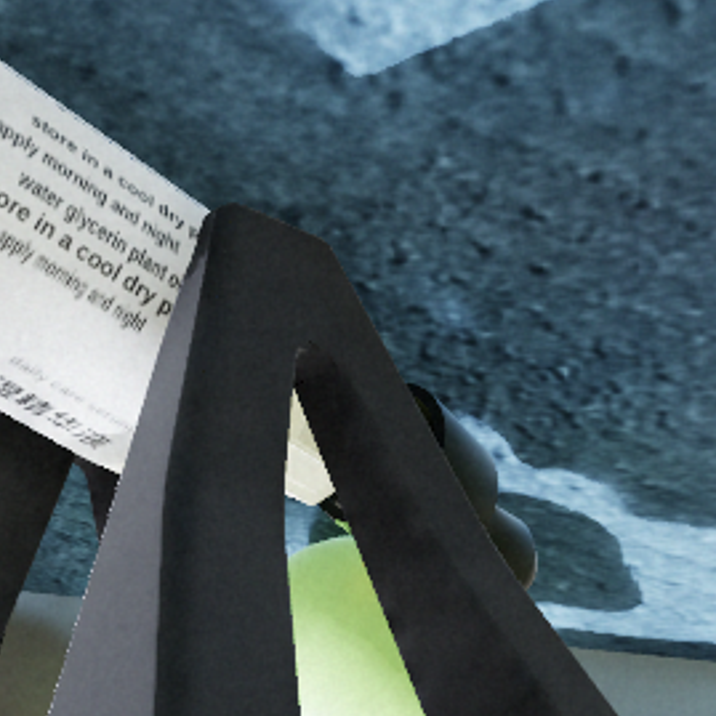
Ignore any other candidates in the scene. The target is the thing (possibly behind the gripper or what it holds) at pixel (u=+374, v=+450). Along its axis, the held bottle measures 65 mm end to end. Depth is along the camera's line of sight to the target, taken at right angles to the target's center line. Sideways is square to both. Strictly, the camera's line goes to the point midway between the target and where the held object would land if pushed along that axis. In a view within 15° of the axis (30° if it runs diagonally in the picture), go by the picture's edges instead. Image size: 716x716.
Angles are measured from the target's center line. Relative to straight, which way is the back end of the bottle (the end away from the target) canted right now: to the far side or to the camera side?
Far side
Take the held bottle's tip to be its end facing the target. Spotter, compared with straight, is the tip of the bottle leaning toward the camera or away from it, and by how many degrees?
Toward the camera, 5.0°
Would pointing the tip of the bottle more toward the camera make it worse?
Yes
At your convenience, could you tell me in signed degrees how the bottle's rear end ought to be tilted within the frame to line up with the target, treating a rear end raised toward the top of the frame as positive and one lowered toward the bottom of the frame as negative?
+7.4°
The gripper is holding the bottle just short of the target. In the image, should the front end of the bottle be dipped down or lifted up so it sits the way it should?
down
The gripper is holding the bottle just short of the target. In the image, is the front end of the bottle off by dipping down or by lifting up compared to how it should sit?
up
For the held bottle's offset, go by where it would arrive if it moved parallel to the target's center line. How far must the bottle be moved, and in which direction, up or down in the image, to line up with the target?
3.4 mm up
